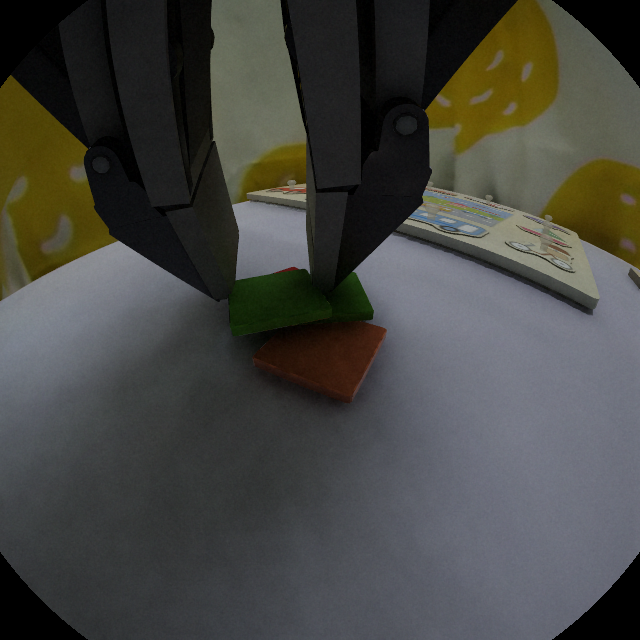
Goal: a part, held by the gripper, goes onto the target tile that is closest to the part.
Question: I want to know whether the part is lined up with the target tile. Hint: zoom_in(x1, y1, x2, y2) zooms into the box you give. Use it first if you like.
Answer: zoom_in(130, 200, 450, 520)
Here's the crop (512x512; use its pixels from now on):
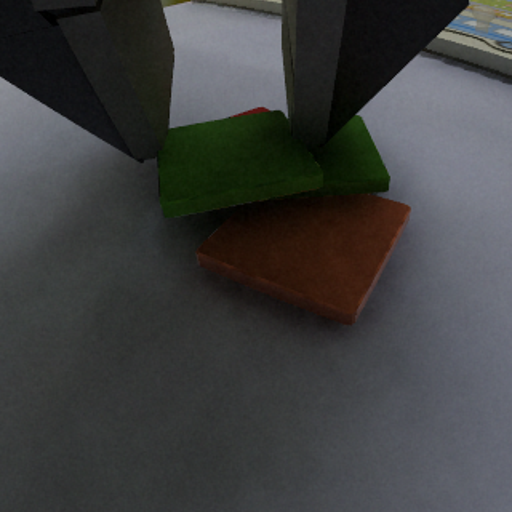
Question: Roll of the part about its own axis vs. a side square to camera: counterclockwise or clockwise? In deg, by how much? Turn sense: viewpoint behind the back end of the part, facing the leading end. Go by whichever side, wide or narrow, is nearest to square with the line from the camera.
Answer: 6° counterclockwise
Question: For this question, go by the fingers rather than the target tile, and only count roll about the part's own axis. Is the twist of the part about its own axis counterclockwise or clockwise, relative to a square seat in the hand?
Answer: Counterclockwise
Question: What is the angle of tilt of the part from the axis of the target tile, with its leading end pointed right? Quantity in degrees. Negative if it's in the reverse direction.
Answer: 0
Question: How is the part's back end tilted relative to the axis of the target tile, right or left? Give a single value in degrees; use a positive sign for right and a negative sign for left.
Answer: 0
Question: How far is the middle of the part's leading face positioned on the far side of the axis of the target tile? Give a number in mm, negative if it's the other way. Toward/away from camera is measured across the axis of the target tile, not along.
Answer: -5.2
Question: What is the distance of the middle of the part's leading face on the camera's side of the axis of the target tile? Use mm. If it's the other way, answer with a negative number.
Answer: 5.2
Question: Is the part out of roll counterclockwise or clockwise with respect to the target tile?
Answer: Counterclockwise
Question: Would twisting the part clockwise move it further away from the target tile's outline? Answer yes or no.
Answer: No
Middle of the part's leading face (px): (231, 163)
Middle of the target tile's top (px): (308, 145)
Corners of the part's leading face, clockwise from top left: (158, 143), (282, 121), (324, 188), (163, 220)
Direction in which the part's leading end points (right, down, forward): [0.02, 0.82, 0.58]
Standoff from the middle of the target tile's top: 0.3 mm
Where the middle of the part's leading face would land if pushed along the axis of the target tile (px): (231, 164)
